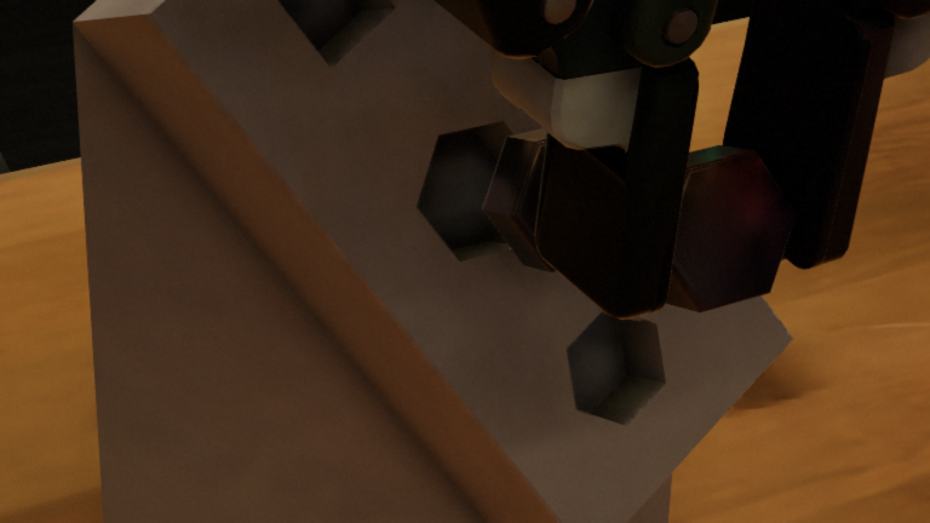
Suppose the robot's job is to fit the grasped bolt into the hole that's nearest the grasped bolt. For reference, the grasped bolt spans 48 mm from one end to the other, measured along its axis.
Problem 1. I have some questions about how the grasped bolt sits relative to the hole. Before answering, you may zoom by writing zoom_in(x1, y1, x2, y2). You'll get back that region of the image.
zoom_in(310, 30, 770, 490)
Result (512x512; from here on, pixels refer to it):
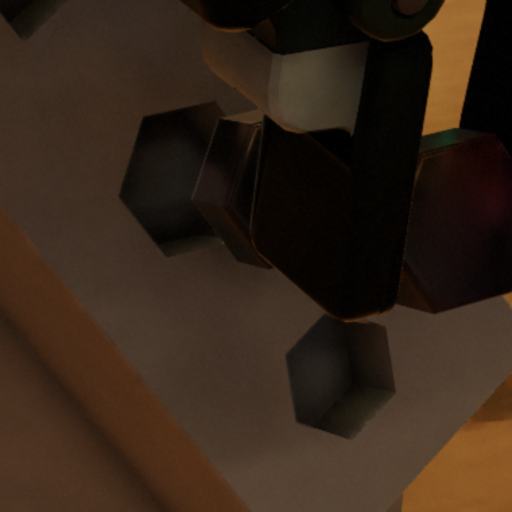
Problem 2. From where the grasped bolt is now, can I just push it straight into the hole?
No. Swing the grasped bolt's tail end 4.2° up in the image and 2.1° towards the camera, pivoting on its leading end. Shift the grasped bolt 0.6 mm towards the camera. Then guide it straight in.
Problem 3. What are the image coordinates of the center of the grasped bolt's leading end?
(258, 180)
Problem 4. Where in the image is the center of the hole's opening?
(191, 179)
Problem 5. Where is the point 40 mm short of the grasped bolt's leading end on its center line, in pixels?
(429, 216)
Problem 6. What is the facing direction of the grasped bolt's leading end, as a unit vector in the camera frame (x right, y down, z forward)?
[-0.49, -0.14, 0.86]
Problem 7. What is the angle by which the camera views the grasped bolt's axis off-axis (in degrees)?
32.2°
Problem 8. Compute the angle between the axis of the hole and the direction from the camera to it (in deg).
28.3°
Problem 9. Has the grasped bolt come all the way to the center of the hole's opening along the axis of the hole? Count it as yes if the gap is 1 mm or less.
no
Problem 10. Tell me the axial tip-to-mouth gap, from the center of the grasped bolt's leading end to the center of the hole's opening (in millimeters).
18.2 mm
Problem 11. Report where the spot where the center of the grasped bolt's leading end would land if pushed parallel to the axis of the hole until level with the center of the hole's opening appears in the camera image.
(195, 176)
